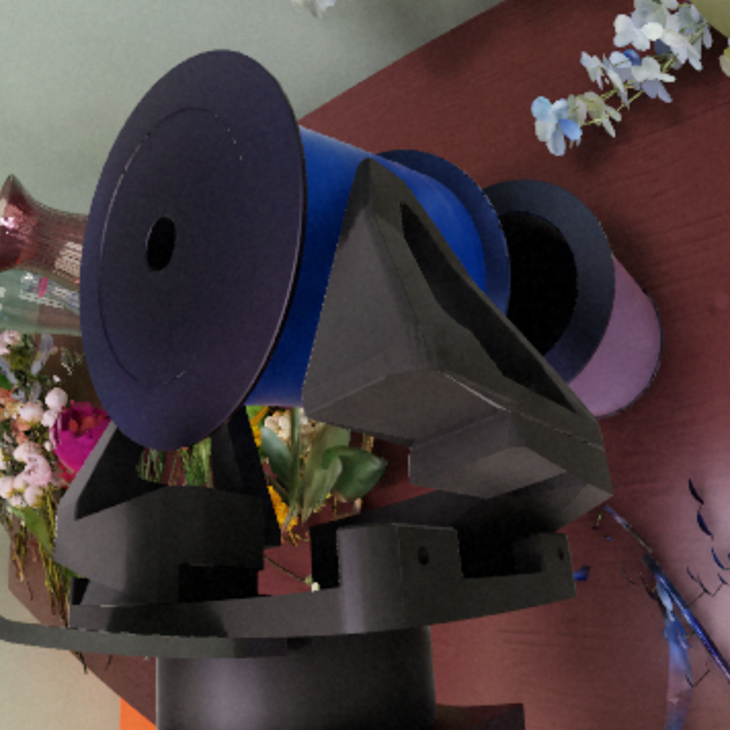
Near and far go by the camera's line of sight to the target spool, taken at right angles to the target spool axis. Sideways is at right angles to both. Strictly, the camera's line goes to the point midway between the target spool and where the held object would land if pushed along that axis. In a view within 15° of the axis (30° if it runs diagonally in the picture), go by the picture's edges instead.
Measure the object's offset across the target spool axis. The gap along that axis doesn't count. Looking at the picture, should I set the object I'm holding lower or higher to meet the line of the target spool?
higher

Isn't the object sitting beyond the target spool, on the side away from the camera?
Yes

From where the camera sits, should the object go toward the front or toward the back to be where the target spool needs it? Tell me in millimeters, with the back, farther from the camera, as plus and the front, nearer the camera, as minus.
-22.2 mm

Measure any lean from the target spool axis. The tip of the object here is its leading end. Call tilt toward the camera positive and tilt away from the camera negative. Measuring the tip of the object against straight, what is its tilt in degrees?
-7.1°

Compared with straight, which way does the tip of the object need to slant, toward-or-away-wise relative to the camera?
Toward the camera

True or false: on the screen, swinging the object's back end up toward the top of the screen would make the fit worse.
False

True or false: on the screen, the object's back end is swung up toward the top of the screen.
False
